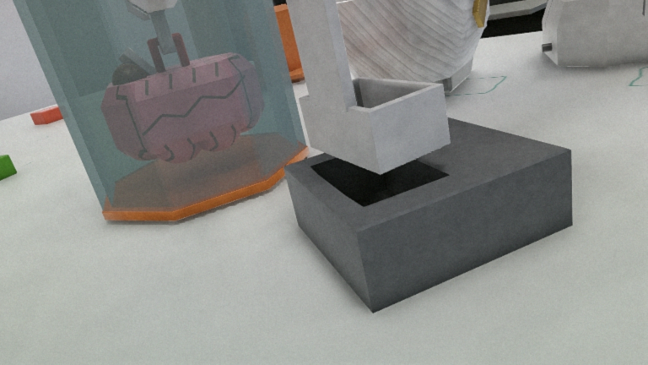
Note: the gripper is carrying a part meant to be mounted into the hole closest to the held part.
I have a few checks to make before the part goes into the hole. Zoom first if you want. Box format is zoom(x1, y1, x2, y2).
zoom(240, 0, 530, 290)
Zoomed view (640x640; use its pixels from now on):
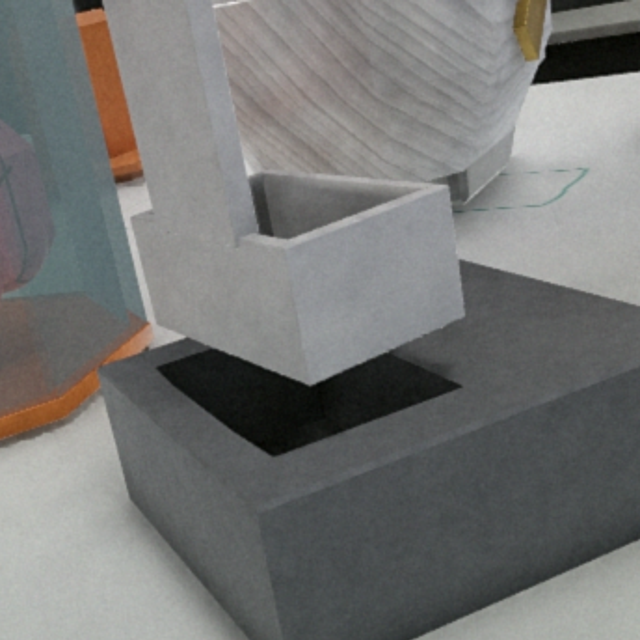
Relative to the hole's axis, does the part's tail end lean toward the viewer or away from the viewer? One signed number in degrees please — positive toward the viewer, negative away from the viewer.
1
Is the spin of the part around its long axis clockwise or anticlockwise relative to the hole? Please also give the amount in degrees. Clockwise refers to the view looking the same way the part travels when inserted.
anticlockwise, 7 degrees
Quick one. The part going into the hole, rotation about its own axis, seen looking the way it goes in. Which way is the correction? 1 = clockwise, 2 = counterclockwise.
1
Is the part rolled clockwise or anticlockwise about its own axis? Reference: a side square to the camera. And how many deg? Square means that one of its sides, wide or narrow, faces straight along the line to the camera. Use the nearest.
anticlockwise, 31 degrees
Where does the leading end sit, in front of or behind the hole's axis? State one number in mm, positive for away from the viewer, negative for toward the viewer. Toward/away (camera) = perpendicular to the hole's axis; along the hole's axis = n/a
1
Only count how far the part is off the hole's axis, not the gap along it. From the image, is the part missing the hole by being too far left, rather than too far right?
No
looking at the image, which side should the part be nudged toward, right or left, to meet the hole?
left
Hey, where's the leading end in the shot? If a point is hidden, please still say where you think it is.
(297, 322)
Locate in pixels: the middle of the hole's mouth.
(290, 376)
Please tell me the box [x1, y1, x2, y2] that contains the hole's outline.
[150, 316, 464, 459]
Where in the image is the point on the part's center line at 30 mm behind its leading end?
(252, 87)
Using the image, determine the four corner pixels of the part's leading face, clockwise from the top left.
(156, 326), (288, 274), (467, 317), (309, 387)
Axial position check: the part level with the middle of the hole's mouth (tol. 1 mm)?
no
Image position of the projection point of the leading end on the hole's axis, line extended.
(281, 326)
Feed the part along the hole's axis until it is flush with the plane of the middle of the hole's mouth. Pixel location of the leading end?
(306, 371)
